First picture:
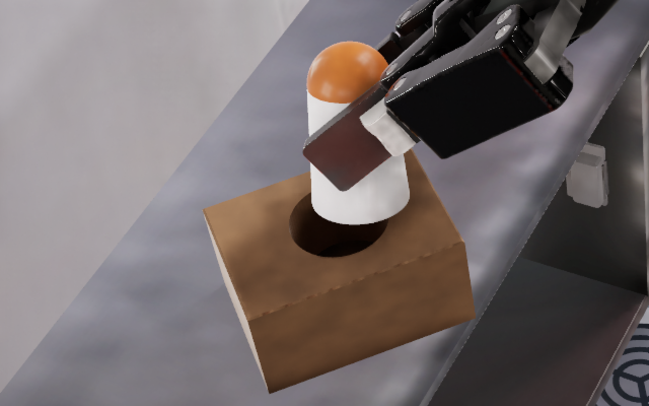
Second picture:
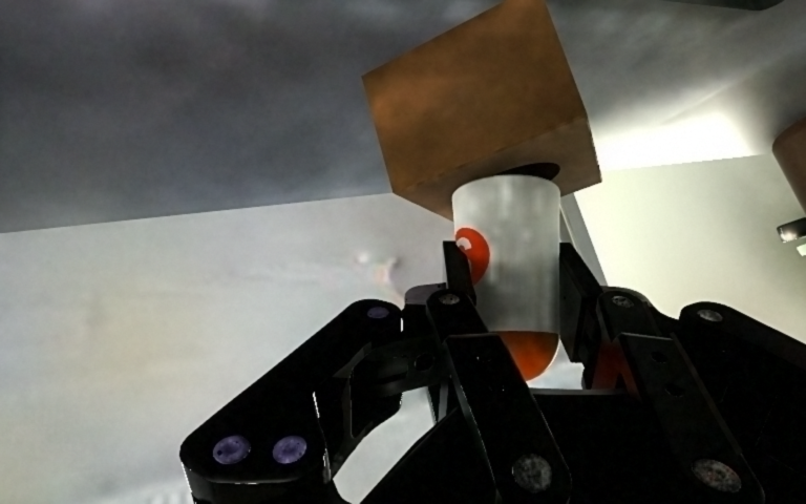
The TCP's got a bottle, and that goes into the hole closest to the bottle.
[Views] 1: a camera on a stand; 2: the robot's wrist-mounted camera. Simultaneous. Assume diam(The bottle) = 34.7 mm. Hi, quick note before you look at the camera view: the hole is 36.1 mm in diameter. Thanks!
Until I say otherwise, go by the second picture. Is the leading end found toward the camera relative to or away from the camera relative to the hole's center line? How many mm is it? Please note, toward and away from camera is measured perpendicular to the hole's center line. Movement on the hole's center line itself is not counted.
Toward, 9.2 mm
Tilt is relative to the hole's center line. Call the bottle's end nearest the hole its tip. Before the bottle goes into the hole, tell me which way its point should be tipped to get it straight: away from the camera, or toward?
Toward
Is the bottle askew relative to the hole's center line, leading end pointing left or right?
Right
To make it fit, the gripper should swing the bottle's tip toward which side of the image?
Left
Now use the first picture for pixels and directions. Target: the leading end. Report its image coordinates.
[360, 199]
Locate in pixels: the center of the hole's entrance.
[338, 219]
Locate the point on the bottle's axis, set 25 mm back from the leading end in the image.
[354, 137]
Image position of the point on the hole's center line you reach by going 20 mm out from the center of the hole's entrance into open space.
[330, 179]
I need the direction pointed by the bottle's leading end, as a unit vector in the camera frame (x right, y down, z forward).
[0.09, 0.86, 0.51]
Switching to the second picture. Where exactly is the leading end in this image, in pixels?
[504, 194]
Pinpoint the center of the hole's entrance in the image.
[508, 186]
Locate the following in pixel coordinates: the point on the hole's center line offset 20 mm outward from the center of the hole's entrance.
[526, 240]
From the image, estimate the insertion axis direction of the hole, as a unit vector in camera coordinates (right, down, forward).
[-0.25, -0.94, 0.22]
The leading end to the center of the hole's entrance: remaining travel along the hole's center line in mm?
4.9 mm
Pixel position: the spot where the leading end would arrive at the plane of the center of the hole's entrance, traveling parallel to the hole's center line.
[500, 181]
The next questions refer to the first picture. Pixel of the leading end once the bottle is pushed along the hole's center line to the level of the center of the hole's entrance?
[362, 209]
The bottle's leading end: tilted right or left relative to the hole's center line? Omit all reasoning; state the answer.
Left
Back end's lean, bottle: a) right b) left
a
